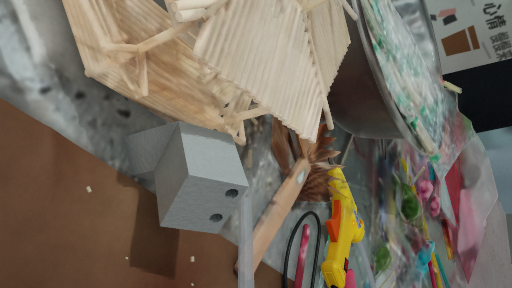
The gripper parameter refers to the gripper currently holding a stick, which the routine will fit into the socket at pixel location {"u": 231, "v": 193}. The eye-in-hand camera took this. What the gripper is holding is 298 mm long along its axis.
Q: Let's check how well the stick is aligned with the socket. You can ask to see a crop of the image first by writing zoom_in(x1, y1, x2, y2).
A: zoom_in(180, 170, 280, 270)
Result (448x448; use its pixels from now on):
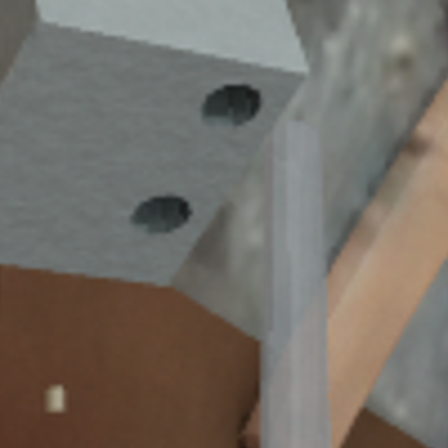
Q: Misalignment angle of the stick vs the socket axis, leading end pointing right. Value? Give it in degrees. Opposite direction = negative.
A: 10
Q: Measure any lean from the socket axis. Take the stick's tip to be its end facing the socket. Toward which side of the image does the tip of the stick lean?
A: Right
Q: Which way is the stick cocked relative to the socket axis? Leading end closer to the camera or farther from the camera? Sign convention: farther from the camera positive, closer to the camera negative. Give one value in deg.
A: 16
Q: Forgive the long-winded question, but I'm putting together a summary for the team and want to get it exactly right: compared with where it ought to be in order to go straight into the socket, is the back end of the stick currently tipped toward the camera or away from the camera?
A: Toward
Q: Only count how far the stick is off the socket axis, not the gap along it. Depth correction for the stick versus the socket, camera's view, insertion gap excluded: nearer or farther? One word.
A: nearer
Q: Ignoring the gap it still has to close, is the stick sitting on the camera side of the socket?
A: No
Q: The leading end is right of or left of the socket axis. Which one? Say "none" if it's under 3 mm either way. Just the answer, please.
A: Right
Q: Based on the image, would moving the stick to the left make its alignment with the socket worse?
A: No
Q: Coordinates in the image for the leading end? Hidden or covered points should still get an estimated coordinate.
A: (293, 142)
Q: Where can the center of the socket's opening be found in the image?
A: (231, 106)
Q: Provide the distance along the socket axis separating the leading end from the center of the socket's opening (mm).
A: 1.3
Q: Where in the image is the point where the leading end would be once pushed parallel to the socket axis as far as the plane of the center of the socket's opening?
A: (290, 135)
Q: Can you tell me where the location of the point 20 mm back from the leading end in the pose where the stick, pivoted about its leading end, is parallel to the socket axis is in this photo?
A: (332, 266)
